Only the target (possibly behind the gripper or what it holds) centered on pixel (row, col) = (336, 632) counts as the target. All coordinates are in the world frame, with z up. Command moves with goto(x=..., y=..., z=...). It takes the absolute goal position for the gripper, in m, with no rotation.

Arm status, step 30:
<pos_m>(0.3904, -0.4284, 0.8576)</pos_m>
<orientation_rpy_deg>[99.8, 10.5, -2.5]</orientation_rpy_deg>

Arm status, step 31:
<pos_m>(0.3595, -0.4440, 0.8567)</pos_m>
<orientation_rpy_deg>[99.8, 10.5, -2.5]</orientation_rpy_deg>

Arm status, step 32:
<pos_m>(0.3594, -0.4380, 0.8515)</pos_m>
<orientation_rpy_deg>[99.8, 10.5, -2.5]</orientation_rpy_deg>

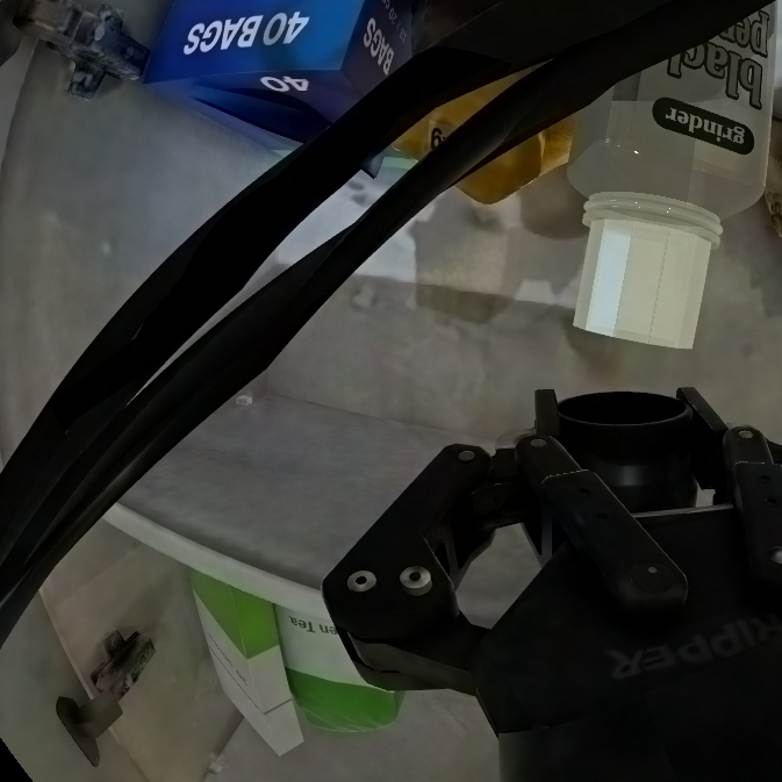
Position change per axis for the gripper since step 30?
(-0.0310, -0.0096, -0.0061)

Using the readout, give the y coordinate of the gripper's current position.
-0.4380 m
